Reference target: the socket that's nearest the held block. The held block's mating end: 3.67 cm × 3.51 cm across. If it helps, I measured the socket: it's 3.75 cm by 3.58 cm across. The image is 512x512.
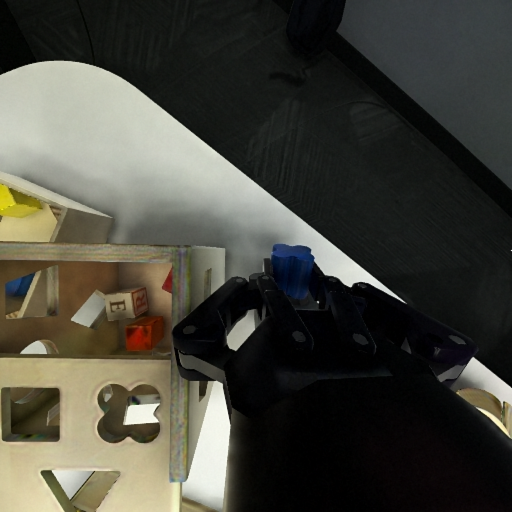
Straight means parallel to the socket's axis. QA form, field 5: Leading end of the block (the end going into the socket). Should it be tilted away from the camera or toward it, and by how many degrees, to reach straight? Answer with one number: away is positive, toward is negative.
4°
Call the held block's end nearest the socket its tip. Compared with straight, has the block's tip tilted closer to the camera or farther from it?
Closer to the camera.
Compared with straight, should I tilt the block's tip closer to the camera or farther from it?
Farther from the camera.
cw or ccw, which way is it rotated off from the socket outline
cw
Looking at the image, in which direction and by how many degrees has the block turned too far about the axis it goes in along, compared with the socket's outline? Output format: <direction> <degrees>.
clockwise 10
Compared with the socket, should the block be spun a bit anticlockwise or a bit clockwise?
anticlockwise
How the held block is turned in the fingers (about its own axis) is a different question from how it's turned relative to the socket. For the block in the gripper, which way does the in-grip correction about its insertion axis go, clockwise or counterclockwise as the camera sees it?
counterclockwise
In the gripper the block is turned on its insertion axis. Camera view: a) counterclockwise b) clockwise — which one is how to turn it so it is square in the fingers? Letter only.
a
